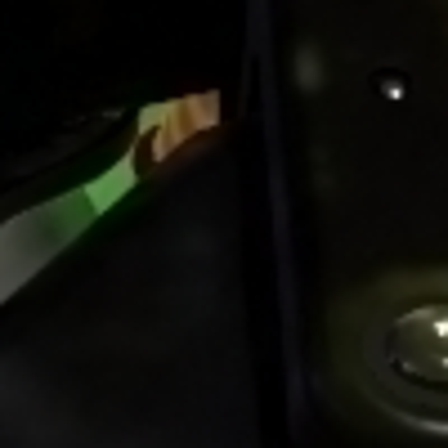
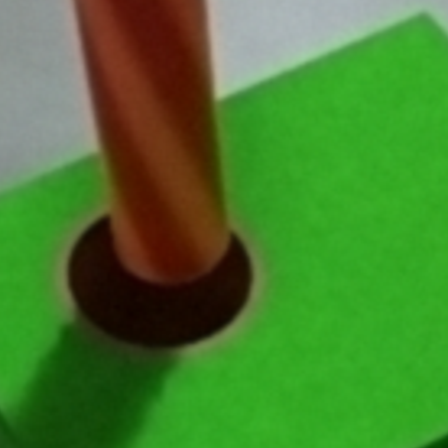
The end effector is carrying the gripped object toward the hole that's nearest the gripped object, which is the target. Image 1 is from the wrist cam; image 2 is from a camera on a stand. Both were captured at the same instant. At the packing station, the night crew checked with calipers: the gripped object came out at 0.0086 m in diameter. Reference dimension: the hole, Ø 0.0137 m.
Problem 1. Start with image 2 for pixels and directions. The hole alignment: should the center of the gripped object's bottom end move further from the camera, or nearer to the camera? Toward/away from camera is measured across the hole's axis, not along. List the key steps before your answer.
Image 2: leading end at [172, 242], hole at [159, 272]
Image 1: leading end at [176, 148], hole at [169, 160]
Let g be the gap along the axis, d the offset away from image 2's camera, and s the offset to the right in image 2
s ≈ 0.8 mm
In image 2 it looks 2.3 mm out along the axis: 0.62 g + 0.79 d = 2.3
In image 1 it looks -1.2 mm across the axis (down is positive): -0.8 d + 0.6 s = -1.2
Solving: g = 1.0 mm, d = 2.1 mm
So: nearer
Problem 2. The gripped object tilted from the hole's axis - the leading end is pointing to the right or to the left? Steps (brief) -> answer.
Leading end at [172, 242]
10 mm back along its center line: [159, 147]
If it were straight, that would be at [177, 153]
The difference has a component of 17.5 px to the left
At about 14.21 px/mm, that's 17.5 / 14.21 = 1.2 mm
Its tail end leans asin(1.2 / 10) = 7° that way, so its leading end points to the right
So: right
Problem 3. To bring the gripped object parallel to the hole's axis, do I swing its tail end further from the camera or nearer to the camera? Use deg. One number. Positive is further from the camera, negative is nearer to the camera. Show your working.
Leading end at [172, 242]
10 mm back along its center line: [159, 147]
If it were straight, that would be at [177, 153]
The difference has a component of 5.7 px further from the camera
At about 10.64 px/mm, that's 5.7 / 10.64 = 0.5 mm
Its tail end leans asin(0.5 / 10) = 3° that way, so its leading end points nearer to the camera
So: -3
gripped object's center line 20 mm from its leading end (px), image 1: [188, 123]
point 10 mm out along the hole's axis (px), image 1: [182, 152]
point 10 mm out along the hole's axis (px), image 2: [163, 184]
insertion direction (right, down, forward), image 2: [-0.02, 0.59, 0.80]
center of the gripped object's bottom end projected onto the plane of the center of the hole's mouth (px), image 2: [172, 250]
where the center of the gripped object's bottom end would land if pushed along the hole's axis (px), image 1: [175, 149]
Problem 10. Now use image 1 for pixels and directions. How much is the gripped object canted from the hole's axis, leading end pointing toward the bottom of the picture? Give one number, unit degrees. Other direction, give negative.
4
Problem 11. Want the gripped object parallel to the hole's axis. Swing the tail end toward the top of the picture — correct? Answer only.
no
